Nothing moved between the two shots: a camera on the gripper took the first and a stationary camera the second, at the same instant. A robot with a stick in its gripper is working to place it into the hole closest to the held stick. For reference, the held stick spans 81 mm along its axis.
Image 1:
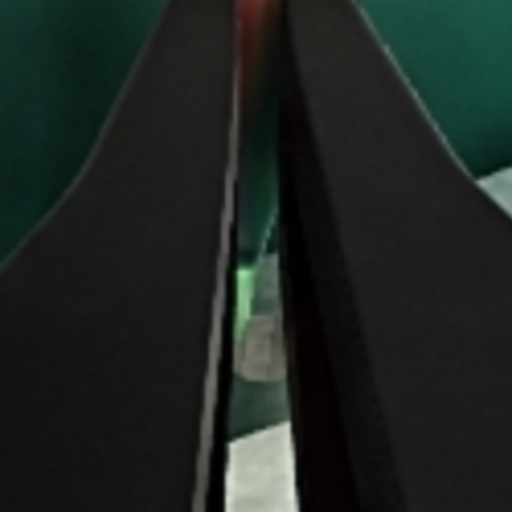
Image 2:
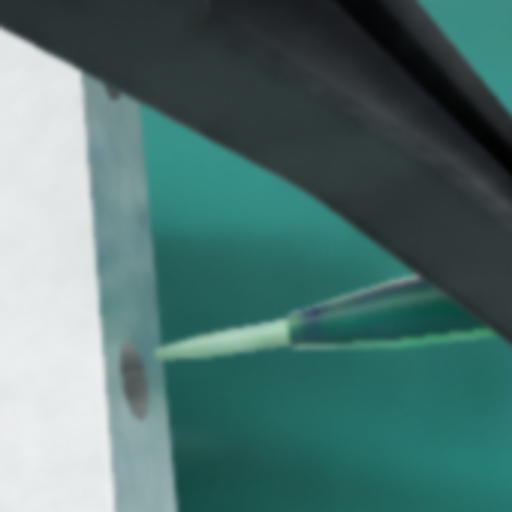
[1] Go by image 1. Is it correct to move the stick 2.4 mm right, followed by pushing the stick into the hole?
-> Yes. It's already straight, so go ahead.
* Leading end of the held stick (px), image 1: (236, 337)
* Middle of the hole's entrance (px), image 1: (262, 347)
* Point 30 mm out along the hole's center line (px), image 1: (284, 150)
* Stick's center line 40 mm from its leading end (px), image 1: (260, 37)
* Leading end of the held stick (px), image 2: (156, 354)
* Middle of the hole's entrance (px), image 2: (134, 380)
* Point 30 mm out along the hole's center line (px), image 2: (455, 320)
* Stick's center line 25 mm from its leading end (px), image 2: (422, 309)
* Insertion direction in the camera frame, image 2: [-0.92, 0.20, 0.33]
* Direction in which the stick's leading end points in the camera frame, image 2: [-0.93, 0.18, 0.31]
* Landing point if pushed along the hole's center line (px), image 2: (134, 358)
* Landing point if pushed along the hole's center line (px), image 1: (235, 349)
